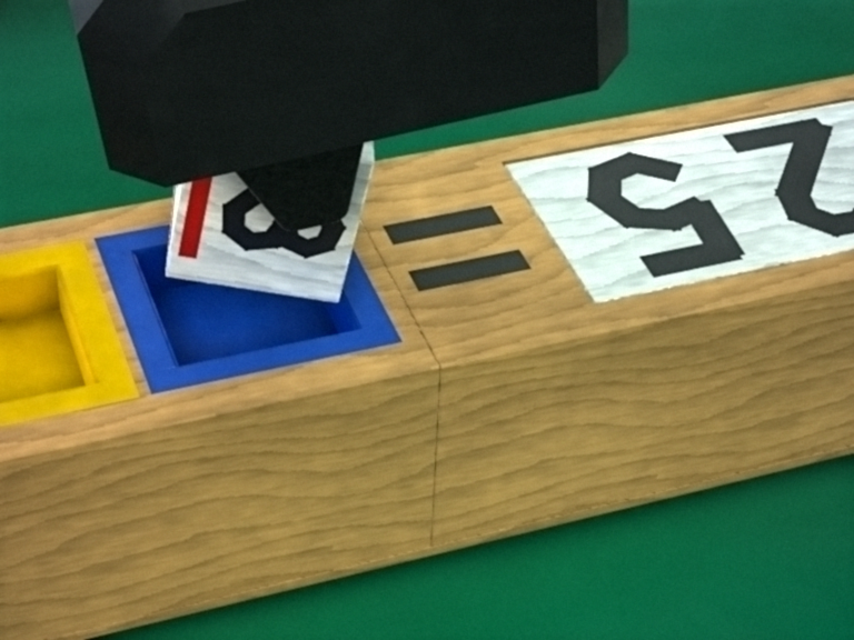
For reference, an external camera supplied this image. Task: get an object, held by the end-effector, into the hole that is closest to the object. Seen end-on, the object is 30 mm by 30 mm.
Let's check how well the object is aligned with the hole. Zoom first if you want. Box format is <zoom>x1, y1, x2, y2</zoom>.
<zoom>50, 40, 490, 480</zoom>
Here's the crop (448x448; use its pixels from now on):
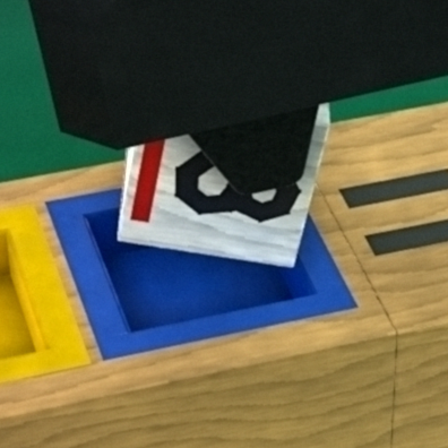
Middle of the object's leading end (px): [208, 202]
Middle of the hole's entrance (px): [197, 253]
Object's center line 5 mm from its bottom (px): [213, 179]
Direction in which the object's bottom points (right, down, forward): [-0.23, 0.76, 0.60]
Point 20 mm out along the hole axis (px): [194, 160]
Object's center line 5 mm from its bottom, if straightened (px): [207, 179]
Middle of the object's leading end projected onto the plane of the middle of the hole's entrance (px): [208, 228]
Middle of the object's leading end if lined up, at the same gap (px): [196, 227]

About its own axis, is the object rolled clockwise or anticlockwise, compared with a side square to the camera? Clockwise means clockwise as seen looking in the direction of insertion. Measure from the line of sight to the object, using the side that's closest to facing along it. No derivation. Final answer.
Anticlockwise

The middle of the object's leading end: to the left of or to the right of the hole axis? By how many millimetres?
Right, 2.1 mm

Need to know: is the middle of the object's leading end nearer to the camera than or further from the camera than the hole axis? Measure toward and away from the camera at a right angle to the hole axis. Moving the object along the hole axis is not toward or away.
Further

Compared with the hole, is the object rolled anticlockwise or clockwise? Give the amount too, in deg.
Clockwise, 18 degrees

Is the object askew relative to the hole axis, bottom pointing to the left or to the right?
Left

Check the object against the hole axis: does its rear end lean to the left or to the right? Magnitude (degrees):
Right, 11 degrees
